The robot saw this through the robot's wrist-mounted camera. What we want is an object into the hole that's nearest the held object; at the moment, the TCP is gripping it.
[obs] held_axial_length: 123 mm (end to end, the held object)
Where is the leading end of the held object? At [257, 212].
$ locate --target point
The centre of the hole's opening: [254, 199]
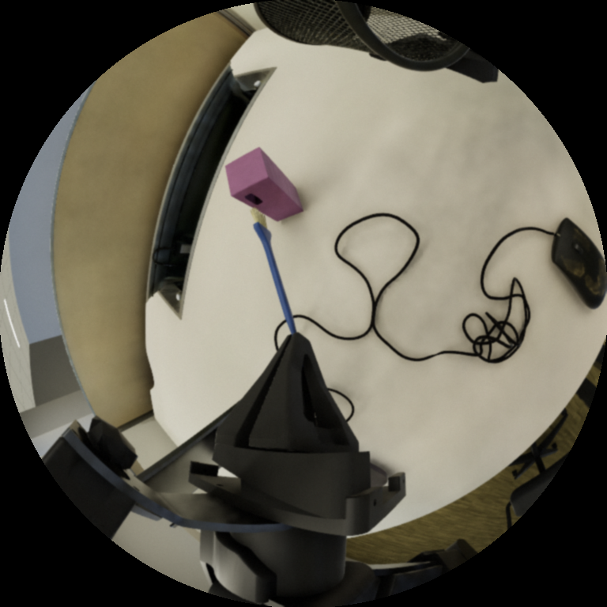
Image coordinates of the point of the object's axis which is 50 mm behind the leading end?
[273, 265]

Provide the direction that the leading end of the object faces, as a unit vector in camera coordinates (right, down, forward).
[-0.31, -0.93, 0.19]

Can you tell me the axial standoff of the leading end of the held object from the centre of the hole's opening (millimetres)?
14.2 mm

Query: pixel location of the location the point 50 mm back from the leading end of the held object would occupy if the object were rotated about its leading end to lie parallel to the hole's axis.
[273, 270]

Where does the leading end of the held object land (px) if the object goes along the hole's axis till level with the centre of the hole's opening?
[253, 197]

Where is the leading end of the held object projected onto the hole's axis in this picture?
[257, 213]

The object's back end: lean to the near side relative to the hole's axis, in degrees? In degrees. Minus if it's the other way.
+14

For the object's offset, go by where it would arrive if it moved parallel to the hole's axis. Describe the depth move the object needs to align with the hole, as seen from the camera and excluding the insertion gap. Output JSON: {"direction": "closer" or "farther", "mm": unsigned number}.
{"direction": "farther", "mm": 2.8}

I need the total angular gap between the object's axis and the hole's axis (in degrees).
14°
